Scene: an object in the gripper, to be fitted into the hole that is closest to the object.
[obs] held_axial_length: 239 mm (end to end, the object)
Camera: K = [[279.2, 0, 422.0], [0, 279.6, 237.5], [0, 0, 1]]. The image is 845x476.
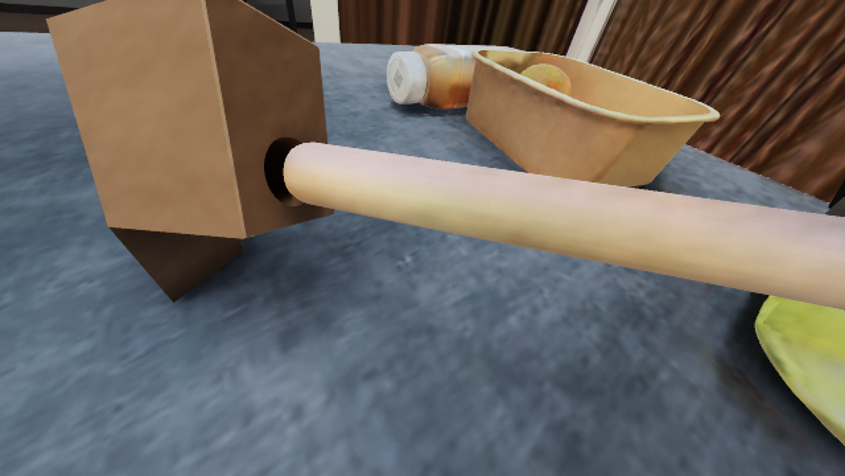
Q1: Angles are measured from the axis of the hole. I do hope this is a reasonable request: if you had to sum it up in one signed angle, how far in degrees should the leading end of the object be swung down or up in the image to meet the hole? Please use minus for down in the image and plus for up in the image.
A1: -8°

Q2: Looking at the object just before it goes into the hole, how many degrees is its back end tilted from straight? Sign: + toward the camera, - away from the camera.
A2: -2°

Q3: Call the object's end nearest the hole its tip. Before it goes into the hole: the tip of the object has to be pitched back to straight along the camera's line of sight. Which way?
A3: Away from the lens
